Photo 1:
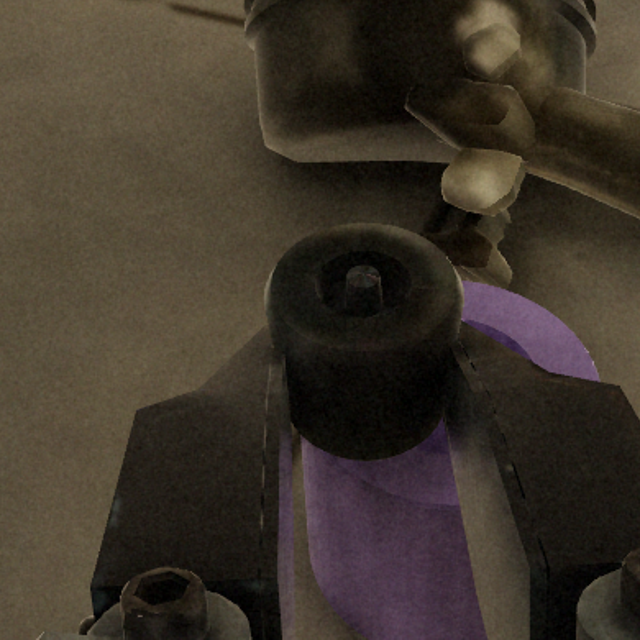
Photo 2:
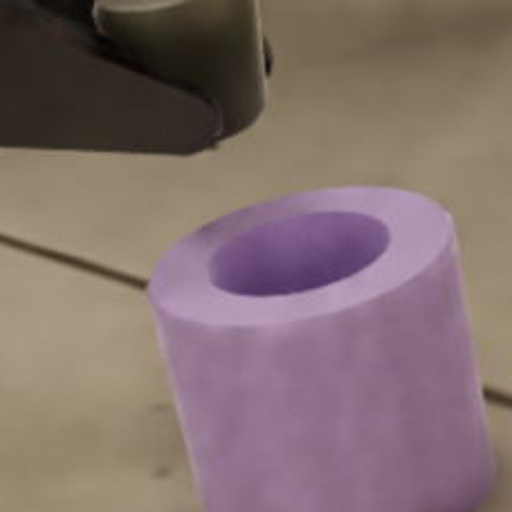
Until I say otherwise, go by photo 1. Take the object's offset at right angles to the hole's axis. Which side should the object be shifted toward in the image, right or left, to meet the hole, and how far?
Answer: Right, 9.8 mm
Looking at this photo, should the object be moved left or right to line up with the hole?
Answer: It should be moved right.
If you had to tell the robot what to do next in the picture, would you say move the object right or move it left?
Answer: I'd say move it right.
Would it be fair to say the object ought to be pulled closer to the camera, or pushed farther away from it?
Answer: pushed
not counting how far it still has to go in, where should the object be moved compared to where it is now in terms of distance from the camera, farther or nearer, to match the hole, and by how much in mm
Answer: farther, 15.7 mm
